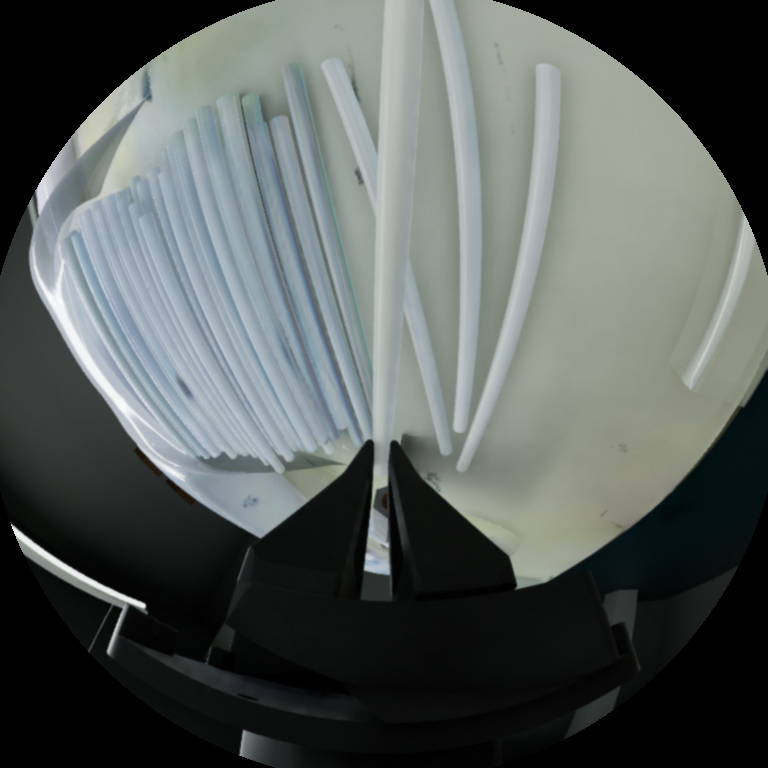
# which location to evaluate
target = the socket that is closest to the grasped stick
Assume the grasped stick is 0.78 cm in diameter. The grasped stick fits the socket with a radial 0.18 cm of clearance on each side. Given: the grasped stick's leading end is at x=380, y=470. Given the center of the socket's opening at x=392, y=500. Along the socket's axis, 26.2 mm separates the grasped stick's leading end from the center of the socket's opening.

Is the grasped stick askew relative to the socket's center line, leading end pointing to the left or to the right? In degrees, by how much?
1 degree left
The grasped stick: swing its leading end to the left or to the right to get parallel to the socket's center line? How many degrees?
1 degree right
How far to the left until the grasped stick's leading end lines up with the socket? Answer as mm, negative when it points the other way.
-7.1
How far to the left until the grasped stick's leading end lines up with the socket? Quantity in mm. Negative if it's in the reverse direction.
-7.1
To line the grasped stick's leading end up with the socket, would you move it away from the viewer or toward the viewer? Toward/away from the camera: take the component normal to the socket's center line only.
toward
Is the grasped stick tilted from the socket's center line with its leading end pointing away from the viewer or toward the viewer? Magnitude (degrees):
0 degrees
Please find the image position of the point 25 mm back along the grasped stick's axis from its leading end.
x=381, y=442
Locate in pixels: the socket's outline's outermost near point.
x=391, y=510
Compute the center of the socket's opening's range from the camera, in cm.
15.7 cm
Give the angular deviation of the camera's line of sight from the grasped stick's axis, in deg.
28
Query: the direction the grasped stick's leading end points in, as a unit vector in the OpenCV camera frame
[-0.04, 0.71, 0.70]
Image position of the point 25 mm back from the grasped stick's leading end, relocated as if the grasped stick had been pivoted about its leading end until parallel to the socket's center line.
x=380, y=441
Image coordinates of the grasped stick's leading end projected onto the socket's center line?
x=394, y=481
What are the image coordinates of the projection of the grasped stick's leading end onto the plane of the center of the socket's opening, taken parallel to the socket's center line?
x=380, y=491
